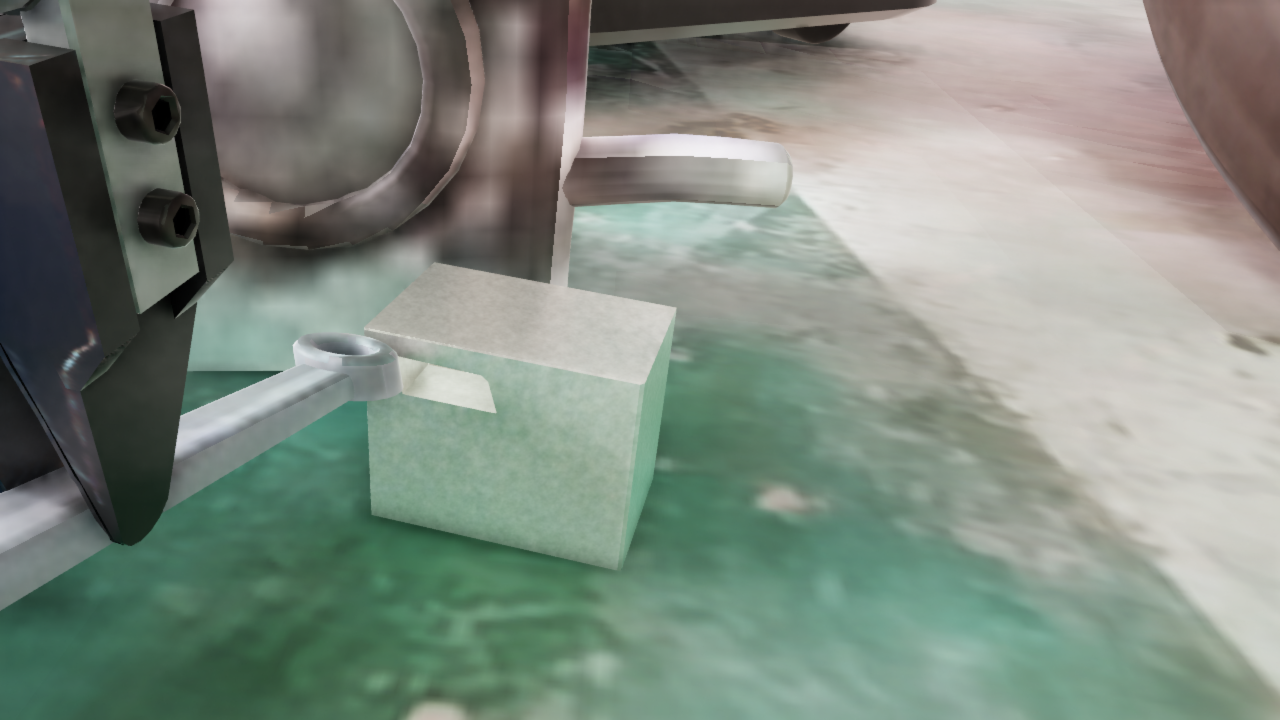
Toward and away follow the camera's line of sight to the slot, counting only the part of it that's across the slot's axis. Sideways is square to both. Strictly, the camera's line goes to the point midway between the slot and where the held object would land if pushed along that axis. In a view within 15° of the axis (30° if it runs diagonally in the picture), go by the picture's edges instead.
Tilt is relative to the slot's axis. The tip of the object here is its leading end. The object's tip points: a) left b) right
b
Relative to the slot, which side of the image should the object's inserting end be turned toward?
Left
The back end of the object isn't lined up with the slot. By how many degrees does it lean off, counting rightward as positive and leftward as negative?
-8°
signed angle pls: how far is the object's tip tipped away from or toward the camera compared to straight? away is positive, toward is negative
+12°
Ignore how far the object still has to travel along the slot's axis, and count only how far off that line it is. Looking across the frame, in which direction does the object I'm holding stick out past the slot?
To the left.
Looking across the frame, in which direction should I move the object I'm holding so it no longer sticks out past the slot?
To the right.
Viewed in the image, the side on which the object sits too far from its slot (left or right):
Left
